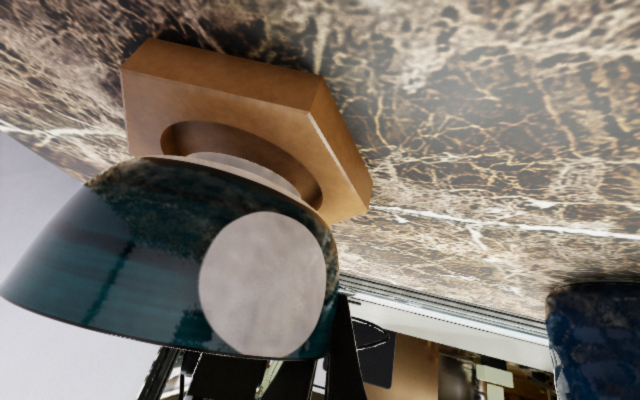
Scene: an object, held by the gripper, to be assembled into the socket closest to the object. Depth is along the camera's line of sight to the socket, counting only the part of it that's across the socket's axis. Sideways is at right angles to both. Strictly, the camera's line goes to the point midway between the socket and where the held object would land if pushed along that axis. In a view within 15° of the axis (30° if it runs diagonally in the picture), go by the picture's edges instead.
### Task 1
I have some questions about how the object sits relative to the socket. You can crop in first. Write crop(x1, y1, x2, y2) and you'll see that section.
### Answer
crop(90, 30, 440, 380)
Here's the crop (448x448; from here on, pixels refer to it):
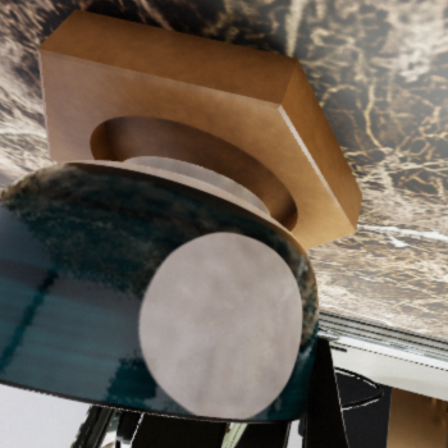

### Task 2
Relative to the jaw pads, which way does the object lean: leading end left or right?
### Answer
right

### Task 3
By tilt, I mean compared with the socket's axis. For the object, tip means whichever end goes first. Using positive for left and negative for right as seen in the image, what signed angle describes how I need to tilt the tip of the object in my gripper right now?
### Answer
-3°

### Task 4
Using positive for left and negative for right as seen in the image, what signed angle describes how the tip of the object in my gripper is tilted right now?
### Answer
3°

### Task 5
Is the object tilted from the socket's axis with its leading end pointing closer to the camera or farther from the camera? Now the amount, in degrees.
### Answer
closer, 5°

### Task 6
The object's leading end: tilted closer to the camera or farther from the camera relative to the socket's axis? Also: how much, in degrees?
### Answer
closer, 5°

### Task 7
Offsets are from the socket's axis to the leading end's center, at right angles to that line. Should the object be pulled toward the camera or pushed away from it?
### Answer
pushed

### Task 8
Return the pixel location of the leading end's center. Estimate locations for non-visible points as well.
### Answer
(198, 198)

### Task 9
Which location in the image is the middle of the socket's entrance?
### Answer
(198, 194)

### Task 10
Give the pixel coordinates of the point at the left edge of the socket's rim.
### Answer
(90, 148)

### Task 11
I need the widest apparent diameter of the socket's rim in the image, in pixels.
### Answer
222 px

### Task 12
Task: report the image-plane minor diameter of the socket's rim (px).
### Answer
96 px

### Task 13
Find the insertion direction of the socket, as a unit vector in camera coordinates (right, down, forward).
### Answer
[0.24, -0.85, 0.47]

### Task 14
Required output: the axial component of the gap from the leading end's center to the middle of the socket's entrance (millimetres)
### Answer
4 mm

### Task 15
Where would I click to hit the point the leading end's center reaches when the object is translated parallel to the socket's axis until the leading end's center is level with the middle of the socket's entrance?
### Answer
(202, 190)

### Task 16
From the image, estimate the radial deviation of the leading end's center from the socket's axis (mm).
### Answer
5 mm
